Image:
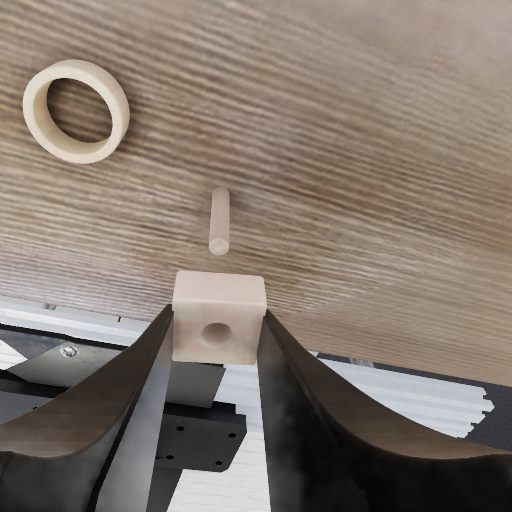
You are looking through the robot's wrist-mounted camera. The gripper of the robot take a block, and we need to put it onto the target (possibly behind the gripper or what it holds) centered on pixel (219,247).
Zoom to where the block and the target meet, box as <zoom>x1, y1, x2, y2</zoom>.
<zoom>140, 220, 280, 360</zoom>
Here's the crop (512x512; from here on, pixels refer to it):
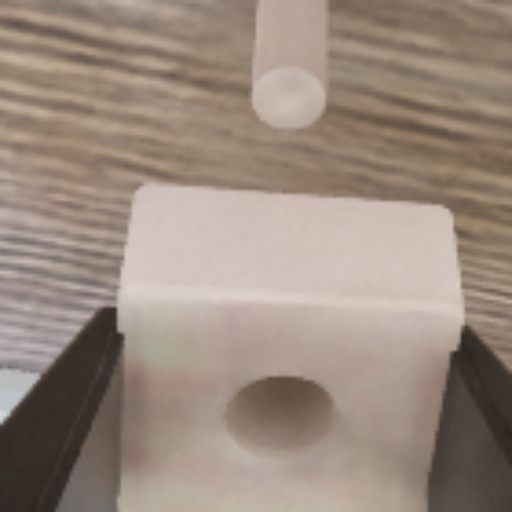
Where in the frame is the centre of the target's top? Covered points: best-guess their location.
(289, 100)
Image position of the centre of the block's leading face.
(284, 309)
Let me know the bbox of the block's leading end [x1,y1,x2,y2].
[126, 180, 454, 421]
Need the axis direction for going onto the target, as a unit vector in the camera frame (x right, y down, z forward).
[-0.05, -0.57, 0.82]
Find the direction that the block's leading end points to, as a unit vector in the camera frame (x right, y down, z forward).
[-0.06, -0.56, 0.83]
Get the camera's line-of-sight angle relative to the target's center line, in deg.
34°
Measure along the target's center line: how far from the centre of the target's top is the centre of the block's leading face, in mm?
31.8 mm
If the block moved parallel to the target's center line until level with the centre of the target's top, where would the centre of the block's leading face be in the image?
(291, 127)
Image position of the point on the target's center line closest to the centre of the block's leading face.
(281, 279)
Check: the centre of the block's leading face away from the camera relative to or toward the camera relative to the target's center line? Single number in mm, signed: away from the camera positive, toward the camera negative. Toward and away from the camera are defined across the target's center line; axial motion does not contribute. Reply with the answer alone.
3.8
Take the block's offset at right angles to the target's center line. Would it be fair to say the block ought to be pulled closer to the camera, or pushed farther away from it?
pulled
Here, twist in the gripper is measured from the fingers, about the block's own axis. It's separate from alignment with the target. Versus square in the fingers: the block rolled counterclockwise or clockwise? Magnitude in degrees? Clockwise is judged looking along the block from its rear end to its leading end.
Clockwise, 1°
